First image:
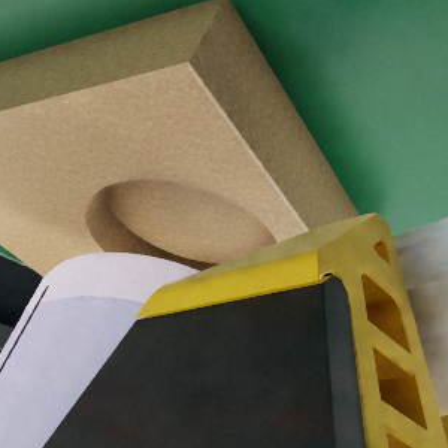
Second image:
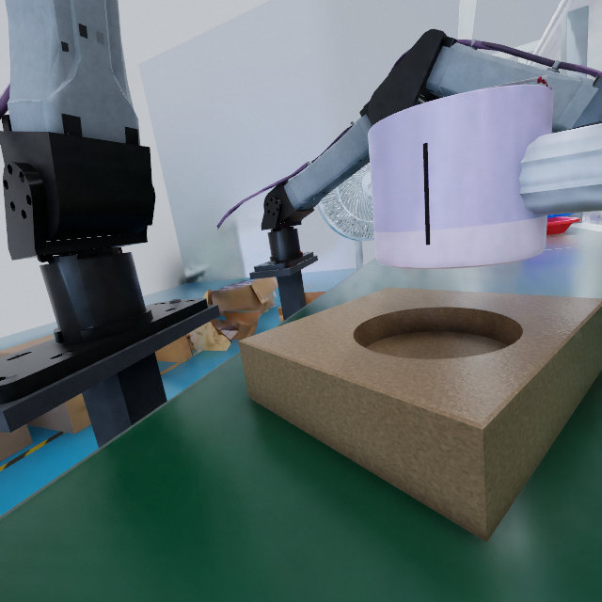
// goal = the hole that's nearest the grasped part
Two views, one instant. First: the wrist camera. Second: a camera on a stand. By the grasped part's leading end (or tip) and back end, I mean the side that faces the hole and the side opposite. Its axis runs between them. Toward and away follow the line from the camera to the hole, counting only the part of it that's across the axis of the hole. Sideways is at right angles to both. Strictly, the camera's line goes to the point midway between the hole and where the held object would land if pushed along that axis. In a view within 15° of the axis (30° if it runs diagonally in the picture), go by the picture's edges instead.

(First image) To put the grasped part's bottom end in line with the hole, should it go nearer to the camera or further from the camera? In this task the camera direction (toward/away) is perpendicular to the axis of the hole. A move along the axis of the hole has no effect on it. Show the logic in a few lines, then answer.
The first image: leading end at (154, 310), hole at (184, 243)
The second image: leading end at (452, 256), hole at (430, 327)
Let g be the gap along the axis, d the offset away from the first image's camera, and s the offset to the right in the first image
s ≈ -0.6 mm
In the first image it looks 21.1 mm out along the axis: 0.87 g + 0.5 d = 21.1
In the second image it looks 10.8 mm across the axis (right is positive): -0.98 d + 0.22 s = 10.8
Solving: g = 30.7 mm, d = -11.2 mm
=> further
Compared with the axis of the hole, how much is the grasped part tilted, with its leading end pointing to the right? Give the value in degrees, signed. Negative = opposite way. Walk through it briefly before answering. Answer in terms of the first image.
Leading end at (154, 310)
10 mm back along its center line: (142, 342)
If it were straight, that would be at (141, 342)
The difference has a component of 0.8 px to the right
At about 3.57 px/mm, that's 0.8 / 3.57 = 0.2 mm
Its back end leans asin(0.2 / 10) = 1° that way, so its leading end points to the left
=> -1
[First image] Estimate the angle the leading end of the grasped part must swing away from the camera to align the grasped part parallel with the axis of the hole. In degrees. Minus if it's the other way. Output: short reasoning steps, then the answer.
If it were straight, the grasped part would be seen about 66° from end-on
It's seen about 64° from end-on
Its back end leans 66 - 64 = 2° nearer to the camera, so its leading end points further from the camera
=> -2
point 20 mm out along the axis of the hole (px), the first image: (163, 294)
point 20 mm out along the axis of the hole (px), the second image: (427, 284)
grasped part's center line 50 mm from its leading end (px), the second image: (451, 129)
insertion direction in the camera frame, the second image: [0.15, 0.97, 0.21]
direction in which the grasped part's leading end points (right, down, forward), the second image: [0.12, 0.96, 0.24]
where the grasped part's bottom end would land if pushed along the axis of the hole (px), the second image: (456, 324)
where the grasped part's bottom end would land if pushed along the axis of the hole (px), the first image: (189, 227)
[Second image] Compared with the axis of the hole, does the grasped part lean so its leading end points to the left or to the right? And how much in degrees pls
left, 2 degrees
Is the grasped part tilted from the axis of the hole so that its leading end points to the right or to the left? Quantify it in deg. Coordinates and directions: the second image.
left, 2 degrees
